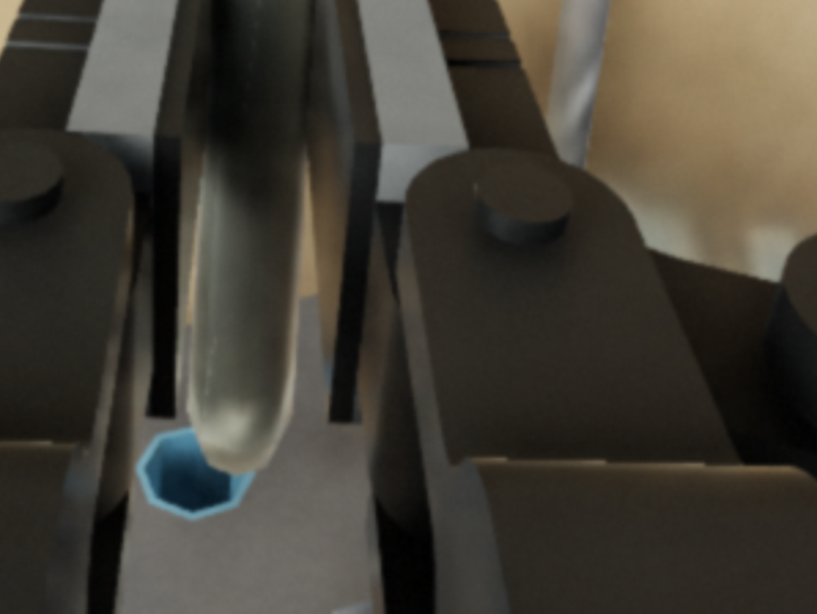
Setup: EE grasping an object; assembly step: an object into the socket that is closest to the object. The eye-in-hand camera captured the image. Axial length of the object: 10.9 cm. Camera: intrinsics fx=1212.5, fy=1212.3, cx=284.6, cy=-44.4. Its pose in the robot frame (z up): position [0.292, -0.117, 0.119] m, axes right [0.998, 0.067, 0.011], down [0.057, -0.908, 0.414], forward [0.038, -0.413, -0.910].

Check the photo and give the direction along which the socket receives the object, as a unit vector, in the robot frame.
[0.00, -1.00, 0.00]
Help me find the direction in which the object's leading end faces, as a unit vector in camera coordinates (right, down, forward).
[-0.06, 0.91, 0.41]
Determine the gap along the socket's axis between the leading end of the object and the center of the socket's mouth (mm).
9 mm
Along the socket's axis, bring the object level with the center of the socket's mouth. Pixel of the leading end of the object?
(233, 505)
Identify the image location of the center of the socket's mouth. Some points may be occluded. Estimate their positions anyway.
(195, 469)
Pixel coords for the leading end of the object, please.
(238, 444)
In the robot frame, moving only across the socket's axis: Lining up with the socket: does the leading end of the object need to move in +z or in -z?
-z
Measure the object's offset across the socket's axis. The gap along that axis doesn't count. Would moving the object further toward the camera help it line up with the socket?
No
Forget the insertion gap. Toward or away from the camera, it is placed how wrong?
Too much toward the camera
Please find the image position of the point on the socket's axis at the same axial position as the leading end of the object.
(198, 409)
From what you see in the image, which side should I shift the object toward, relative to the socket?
The left
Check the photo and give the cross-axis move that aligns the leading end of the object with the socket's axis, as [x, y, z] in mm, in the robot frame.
[-4.3, 0.0, -4.5]
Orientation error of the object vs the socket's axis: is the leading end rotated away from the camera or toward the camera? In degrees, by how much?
0 degrees
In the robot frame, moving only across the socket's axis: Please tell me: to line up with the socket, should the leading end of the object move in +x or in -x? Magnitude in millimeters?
-x, 4 mm
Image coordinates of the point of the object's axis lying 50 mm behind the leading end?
(263, 7)
